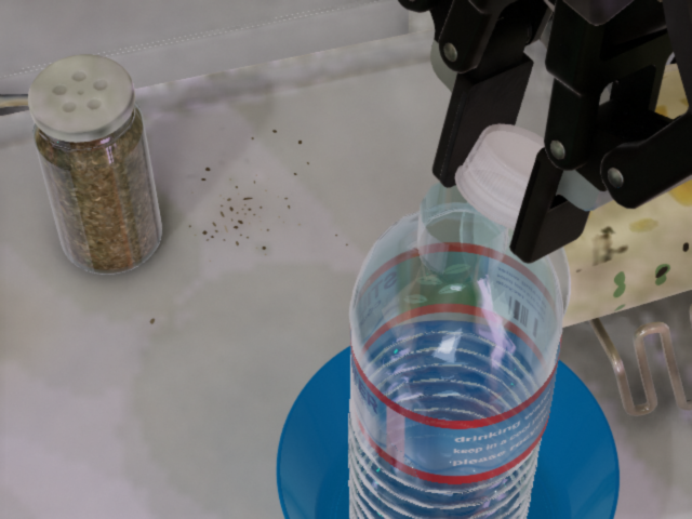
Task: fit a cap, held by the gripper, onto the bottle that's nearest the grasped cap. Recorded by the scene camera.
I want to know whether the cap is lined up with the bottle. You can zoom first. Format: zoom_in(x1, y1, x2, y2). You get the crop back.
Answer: zoom_in(380, 110, 650, 380)
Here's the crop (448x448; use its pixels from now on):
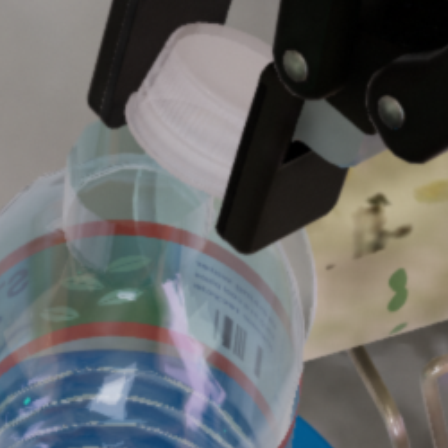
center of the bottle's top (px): [141, 167]
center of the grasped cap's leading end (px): [205, 146]
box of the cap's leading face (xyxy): [124, 89, 285, 204]
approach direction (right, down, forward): [0.02, 0.58, 0.82]
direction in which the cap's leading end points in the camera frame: [-0.40, 0.75, 0.52]
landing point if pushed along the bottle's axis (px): [200, 198]
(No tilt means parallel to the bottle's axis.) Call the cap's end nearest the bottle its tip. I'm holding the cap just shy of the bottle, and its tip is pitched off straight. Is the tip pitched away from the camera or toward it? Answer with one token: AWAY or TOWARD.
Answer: TOWARD
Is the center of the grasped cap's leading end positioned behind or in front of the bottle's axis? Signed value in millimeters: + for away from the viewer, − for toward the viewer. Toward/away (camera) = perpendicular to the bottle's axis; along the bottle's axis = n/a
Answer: -5.4
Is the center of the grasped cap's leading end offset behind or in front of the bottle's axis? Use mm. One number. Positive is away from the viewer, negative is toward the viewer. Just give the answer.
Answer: -5.4
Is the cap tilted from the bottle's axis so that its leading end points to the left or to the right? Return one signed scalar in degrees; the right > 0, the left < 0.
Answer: -22.5
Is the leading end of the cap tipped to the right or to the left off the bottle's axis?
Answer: left
